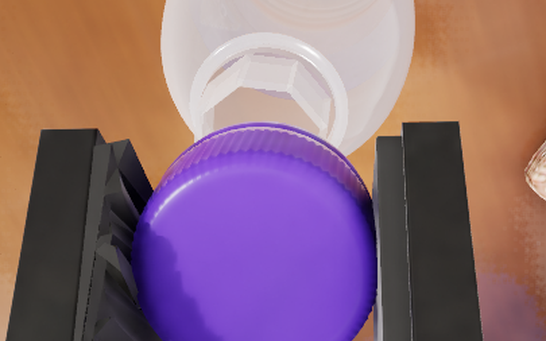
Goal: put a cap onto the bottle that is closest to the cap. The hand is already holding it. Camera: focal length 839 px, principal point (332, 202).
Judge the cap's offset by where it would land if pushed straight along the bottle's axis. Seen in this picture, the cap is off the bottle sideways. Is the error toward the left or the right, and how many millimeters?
Toward the right, 3.7 mm
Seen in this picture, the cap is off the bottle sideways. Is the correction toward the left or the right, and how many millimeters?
Toward the left, 3.7 mm
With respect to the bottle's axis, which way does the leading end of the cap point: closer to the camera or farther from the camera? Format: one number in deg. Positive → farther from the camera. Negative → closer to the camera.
10
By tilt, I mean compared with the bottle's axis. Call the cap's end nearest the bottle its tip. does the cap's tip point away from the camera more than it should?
yes
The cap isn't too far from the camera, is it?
No, it isn't.
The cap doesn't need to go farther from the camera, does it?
Yes, it does.
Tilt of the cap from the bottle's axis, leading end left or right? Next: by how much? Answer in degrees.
0°
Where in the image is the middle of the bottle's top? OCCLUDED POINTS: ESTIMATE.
(260, 143)
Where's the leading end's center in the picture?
(264, 226)
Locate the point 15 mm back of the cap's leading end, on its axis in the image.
(256, 271)
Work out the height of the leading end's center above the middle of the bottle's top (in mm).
36.4 mm
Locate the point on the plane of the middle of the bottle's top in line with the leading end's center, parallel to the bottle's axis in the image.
(287, 121)
